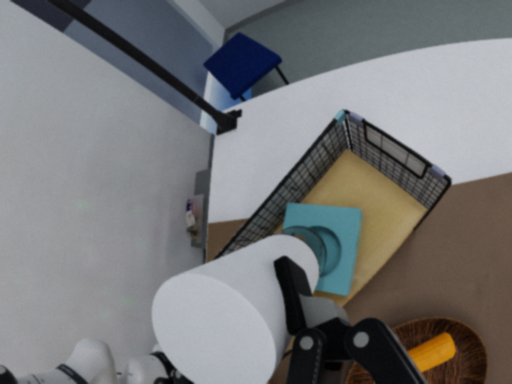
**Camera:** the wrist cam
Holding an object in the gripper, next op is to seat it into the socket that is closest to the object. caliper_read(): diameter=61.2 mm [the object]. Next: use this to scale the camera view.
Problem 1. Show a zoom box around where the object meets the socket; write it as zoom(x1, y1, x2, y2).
zoom(100, 104, 380, 384)
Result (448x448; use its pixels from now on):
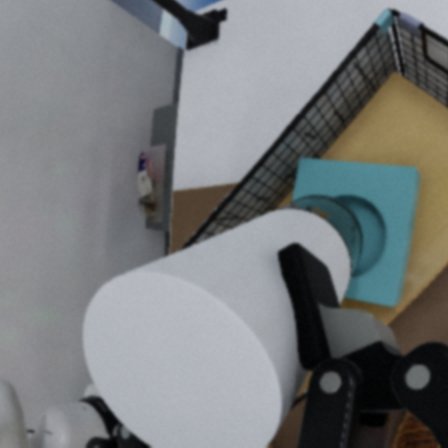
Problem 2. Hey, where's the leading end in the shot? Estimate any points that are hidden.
[317, 239]
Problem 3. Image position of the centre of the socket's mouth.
[344, 236]
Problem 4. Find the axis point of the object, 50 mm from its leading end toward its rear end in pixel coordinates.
[299, 258]
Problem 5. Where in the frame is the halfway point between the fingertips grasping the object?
[226, 286]
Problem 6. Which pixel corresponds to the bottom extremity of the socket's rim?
[336, 277]
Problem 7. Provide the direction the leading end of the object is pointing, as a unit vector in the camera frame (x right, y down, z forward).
[0.36, 0.05, 0.93]
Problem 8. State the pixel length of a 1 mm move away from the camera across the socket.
1.3
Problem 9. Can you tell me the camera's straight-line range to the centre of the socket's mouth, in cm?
29.0 cm
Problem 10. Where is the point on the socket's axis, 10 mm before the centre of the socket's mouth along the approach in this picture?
[341, 235]
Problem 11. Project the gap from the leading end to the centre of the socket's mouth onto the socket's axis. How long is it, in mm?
Unclear at this size: about 28 to 58 mm. A closer look would settle it.
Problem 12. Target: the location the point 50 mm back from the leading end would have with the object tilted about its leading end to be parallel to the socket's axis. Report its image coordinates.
[286, 235]
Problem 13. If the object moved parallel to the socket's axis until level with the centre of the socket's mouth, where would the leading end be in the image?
[334, 242]
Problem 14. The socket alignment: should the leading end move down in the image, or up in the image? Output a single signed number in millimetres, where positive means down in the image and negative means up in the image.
-5.6
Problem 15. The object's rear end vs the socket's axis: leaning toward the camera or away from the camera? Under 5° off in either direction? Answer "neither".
toward
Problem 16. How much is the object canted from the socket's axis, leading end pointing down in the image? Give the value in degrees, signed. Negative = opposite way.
-13
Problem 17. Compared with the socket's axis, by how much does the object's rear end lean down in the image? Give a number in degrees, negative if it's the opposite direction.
13
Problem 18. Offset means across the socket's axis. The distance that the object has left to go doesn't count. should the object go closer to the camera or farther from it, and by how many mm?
closer to the camera, 6.9 mm
